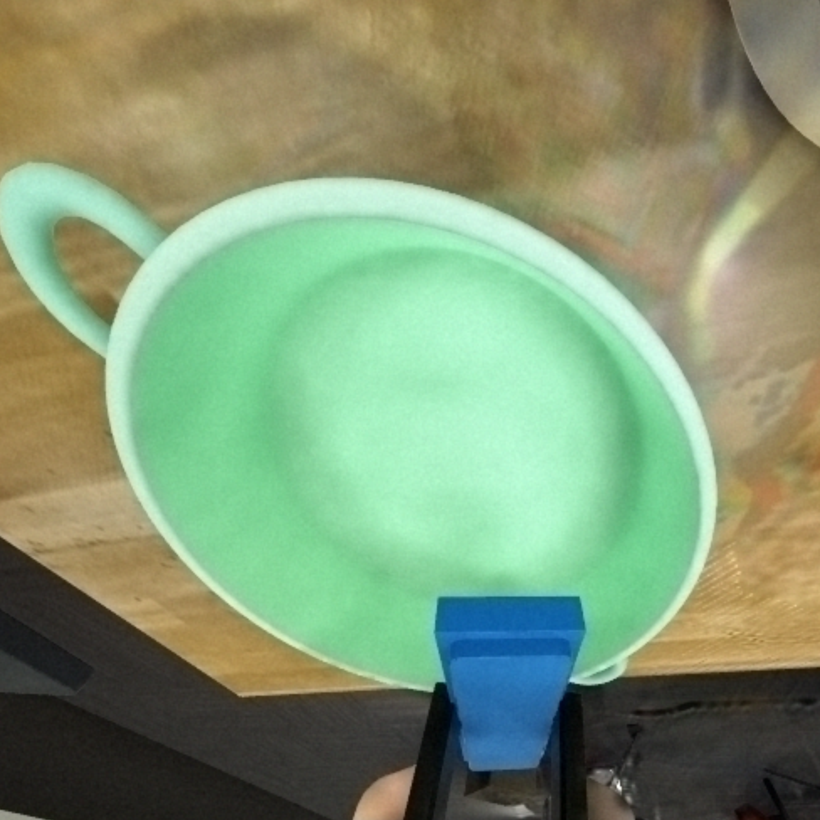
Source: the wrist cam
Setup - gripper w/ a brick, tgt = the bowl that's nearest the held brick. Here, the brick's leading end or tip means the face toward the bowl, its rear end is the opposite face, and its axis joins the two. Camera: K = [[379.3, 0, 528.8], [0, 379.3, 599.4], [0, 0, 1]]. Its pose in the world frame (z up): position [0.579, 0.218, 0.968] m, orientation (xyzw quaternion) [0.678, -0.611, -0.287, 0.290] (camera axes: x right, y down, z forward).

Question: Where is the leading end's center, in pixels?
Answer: [505, 687]

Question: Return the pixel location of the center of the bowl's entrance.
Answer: [436, 569]

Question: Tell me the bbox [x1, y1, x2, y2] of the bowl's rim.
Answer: [126, 214, 700, 690]

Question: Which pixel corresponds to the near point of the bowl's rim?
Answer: [450, 228]

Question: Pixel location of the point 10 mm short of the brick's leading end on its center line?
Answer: [506, 717]

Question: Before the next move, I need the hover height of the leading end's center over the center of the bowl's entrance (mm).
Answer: 20.2 mm

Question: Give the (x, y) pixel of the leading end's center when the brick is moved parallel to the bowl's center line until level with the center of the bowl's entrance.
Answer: [510, 636]

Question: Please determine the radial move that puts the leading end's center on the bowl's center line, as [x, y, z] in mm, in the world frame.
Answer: [30.6, 23.2, 0.0]

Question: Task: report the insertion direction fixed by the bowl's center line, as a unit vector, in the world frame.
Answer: [0.00, 0.00, -1.00]

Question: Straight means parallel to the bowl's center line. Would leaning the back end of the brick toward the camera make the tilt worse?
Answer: No

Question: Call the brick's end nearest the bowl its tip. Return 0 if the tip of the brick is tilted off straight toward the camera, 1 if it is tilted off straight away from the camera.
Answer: 0

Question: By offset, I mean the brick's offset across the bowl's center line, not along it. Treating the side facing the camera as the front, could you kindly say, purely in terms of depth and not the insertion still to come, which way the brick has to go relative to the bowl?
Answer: Toward the front

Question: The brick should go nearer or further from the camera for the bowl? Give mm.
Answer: Nearer, 27.5 mm.

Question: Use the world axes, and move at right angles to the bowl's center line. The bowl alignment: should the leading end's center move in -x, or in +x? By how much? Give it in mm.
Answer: +x, 30.6 mm

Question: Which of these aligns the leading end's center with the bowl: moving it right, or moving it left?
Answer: Left

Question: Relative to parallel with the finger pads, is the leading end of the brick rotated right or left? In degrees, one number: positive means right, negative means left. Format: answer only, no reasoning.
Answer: -6

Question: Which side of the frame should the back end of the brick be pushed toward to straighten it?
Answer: Left

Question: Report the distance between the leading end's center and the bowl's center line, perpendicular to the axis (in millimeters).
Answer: 38.4 mm
